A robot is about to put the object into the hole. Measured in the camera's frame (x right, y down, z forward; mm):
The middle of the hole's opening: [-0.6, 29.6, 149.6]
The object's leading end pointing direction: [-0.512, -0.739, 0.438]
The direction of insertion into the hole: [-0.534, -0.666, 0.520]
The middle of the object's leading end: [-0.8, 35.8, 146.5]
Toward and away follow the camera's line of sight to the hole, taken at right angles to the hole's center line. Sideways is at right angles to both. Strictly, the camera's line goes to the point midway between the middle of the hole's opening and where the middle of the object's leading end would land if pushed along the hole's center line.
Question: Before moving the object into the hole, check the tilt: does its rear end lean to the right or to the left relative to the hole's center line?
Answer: left
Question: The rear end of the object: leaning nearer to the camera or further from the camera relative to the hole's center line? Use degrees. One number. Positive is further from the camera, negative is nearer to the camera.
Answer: 6
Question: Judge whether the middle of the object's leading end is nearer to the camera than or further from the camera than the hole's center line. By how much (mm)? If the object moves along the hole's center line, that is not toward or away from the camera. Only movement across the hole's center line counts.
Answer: 0 mm
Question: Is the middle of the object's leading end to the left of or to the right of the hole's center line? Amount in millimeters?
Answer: left, 4 mm
